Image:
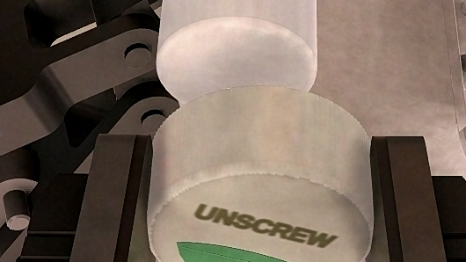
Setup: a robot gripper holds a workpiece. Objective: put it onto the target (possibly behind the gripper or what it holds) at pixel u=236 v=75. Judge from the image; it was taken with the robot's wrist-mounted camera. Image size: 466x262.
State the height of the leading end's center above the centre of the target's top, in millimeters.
14.9
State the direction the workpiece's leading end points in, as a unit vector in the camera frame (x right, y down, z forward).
[-0.01, -0.72, 0.69]
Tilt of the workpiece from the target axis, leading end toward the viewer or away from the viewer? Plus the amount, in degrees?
5° away
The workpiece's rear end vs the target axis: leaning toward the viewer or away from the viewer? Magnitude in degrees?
5° toward
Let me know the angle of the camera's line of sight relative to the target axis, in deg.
53
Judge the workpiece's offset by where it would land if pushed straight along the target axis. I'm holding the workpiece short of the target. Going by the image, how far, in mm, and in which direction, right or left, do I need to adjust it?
4.3 mm, left
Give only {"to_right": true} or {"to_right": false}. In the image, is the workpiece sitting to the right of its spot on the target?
{"to_right": true}
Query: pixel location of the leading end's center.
(262, 158)
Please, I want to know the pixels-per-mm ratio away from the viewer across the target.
4.0
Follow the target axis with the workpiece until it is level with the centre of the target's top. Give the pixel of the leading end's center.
(264, 76)
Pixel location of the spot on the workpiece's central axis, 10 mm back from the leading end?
(261, 216)
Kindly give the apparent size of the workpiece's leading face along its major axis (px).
222
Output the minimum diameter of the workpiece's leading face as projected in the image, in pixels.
138
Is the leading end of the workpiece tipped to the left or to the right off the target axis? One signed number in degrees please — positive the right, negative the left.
-1
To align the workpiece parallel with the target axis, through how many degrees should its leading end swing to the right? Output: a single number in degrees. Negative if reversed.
1
